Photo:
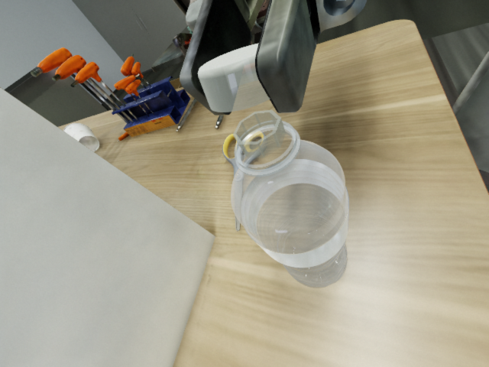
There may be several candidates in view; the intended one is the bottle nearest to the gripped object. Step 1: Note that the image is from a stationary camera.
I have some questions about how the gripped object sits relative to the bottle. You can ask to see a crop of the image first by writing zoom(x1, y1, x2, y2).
zoom(180, 20, 340, 180)
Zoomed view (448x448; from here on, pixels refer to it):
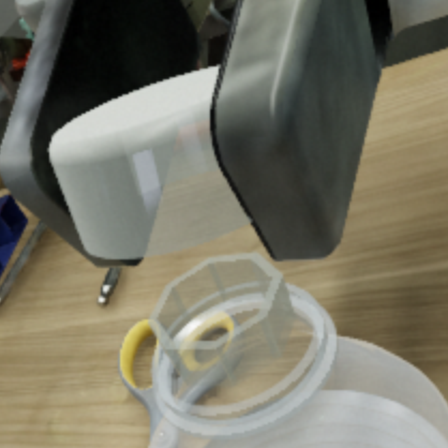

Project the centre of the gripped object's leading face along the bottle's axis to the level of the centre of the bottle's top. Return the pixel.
(223, 302)

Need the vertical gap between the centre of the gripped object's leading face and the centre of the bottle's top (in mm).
14.6 mm

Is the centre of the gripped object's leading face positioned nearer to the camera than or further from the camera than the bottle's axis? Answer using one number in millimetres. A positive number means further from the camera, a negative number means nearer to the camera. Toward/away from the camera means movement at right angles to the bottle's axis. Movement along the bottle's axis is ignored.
-1.9

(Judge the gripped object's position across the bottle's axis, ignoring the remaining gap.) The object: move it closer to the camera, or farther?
Farther

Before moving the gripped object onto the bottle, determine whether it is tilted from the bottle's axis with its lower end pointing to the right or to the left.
Left

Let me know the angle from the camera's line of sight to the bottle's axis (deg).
55°

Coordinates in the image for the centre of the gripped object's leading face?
(183, 208)

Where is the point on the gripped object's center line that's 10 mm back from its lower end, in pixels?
(158, 114)

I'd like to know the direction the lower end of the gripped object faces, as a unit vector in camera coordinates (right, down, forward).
[0.27, 0.72, 0.64]

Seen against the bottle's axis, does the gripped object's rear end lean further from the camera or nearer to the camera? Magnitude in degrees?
Further, 10°

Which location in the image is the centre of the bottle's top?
(212, 299)
